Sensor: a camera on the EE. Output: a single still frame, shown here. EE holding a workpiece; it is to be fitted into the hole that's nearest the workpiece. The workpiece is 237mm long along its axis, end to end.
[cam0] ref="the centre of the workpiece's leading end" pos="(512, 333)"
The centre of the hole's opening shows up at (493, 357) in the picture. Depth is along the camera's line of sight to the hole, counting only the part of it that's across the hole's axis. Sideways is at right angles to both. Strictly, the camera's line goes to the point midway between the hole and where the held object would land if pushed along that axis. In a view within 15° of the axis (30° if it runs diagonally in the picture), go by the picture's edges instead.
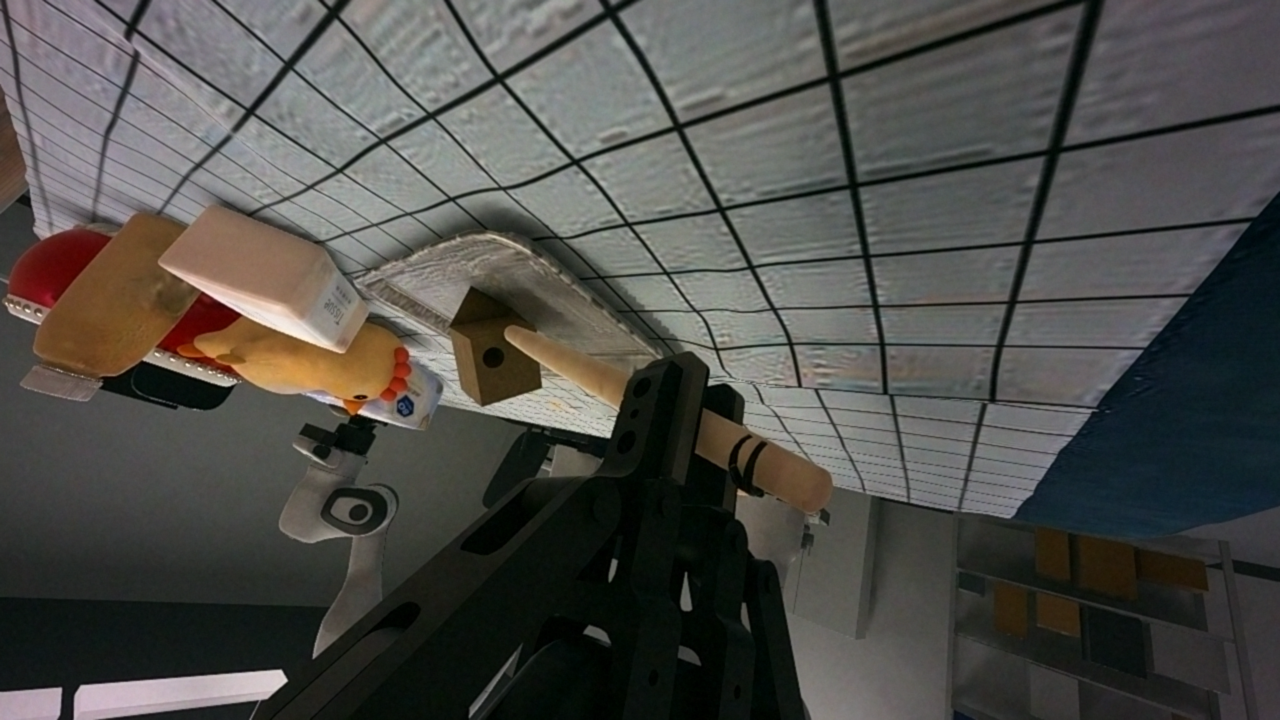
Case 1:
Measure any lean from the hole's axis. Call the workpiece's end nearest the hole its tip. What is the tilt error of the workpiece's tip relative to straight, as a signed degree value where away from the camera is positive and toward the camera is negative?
+9°
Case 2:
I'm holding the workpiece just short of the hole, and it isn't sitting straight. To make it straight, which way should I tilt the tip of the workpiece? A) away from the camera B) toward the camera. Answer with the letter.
B
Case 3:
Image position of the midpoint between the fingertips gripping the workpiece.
(690, 398)
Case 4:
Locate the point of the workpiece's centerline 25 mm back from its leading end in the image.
(523, 338)
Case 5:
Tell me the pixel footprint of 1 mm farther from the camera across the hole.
1.4
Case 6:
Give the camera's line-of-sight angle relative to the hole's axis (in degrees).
26
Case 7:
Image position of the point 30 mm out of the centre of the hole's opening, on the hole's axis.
(511, 368)
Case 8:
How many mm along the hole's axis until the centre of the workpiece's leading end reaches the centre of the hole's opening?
9 mm
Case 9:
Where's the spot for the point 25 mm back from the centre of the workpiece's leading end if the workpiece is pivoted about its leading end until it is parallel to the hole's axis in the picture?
(529, 340)
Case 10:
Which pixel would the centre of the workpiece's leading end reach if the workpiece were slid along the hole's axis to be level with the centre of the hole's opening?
(507, 330)
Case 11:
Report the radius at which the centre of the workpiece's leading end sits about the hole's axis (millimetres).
21
